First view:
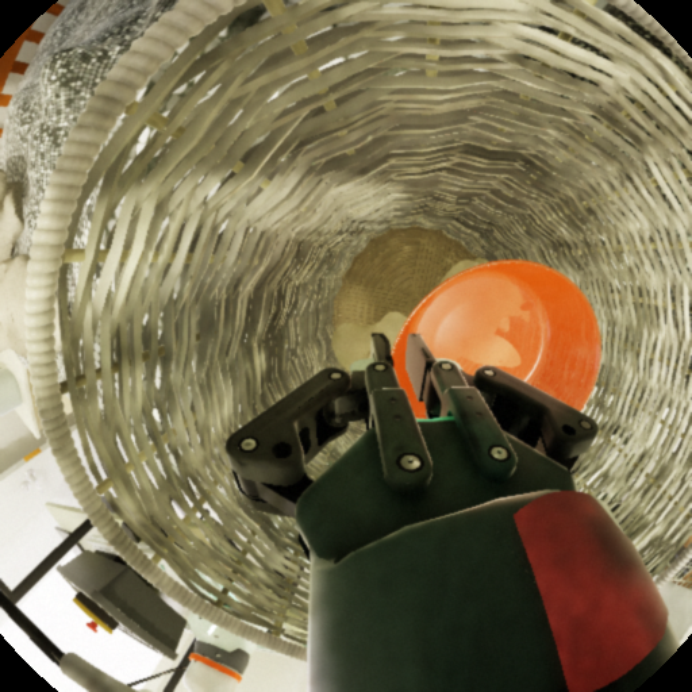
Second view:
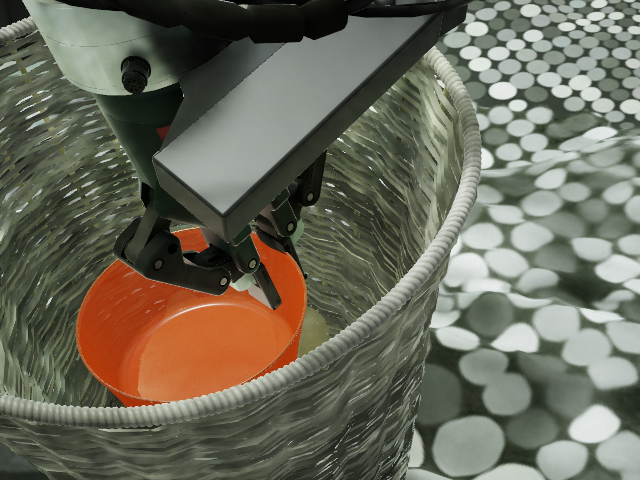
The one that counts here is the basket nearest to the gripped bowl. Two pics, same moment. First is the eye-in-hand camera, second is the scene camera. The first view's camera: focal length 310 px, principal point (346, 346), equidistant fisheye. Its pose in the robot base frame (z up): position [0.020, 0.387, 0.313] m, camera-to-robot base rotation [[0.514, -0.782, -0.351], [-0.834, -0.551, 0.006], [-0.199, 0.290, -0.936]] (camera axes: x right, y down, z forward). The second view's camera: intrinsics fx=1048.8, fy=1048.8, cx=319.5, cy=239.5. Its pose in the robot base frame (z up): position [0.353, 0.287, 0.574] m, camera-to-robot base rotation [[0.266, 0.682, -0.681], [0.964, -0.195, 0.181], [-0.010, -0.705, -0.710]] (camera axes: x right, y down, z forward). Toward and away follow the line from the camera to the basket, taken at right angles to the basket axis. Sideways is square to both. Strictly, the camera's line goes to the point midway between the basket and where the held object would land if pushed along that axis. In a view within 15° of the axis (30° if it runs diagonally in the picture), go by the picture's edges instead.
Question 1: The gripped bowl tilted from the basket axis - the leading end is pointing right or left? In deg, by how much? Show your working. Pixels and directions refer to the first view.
Leading end at (480, 345)
20 mm back along its center line: (489, 359)
If it were straight, that would be at (488, 356)
The difference has a component of 0.2 px right
At about 1.73 px/mm, that's 0.2 / 1.73 = 0.1 mm
Its tail end leans asin(0.1 / 20) = 0° that way
Answer: 0 degrees

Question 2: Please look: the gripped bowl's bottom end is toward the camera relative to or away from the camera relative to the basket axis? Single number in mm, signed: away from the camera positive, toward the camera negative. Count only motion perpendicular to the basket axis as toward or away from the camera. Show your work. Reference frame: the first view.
The first view: leading end at (480, 345), basket at (450, 360)
The second view: leading end at (209, 365), basket at (216, 344)
Let g be the gap along the axis, d the offset away from the first view's camera, and s the offset to the right in the first view
s ≈ 21.7 mm
In the first view it looks -2.0 mm out along the axis: 0.36 g + 0.92 d - 0.14 s = -2.0
In the second view it looks -11.1 mm out along the axis: 0.64 g + 0.25 d - 0.73 s = -11.1
Solving: g = 8.2 mm, d = -2.1 mm
Answer: -2.1

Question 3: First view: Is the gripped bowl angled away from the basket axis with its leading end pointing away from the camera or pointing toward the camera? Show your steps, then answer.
If it were straight, the gripped bowl would be seen about 21° from end-on
It's seen about 28° from end-on
Its tail end leans 28 - 21 = 7° away from the camera, so its leading end points toward the camera
Answer: Toward

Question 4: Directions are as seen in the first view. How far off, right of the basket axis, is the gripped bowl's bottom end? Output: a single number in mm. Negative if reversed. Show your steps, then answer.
Leading end at (480, 345), basket at (450, 360)
Gap along the axis ≈ 8.2 mm
Pushed straight in, it lands at (478, 342)
Its miss has a component of 32.7 px right
Scale that way ≈ 1.51 px/mm
Offset = 32.7 / 1.51 = 21.7 mm
Answer: 21.7
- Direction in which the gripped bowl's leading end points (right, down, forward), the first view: [0.13, -0.38, 0.92]
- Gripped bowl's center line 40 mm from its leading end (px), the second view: (193, 316)
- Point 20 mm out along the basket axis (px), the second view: (213, 320)
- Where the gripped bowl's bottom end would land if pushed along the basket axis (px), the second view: (210, 375)
